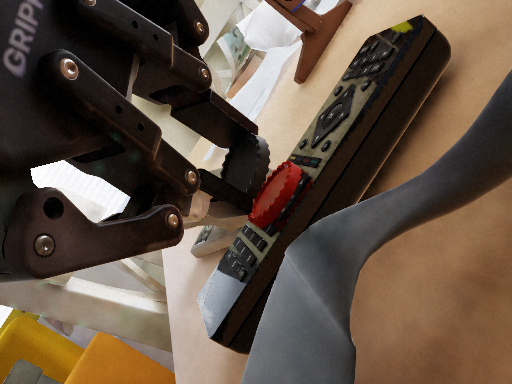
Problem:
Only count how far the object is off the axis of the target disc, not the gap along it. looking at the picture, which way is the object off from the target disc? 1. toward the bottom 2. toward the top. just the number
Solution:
2

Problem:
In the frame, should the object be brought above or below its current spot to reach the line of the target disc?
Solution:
Below

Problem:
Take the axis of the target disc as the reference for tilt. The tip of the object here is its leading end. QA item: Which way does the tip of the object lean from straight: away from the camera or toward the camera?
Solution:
The tip leans 18° away from the camera.

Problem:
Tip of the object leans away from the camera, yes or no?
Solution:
Yes

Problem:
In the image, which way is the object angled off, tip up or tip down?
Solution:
Tip up

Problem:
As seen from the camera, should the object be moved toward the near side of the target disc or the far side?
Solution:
near

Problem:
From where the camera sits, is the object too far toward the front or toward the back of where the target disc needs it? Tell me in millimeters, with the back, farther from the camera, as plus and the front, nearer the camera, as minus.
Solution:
+2.8 mm

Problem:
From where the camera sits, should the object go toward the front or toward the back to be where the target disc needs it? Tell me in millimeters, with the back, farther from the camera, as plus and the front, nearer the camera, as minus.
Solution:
-2.8 mm
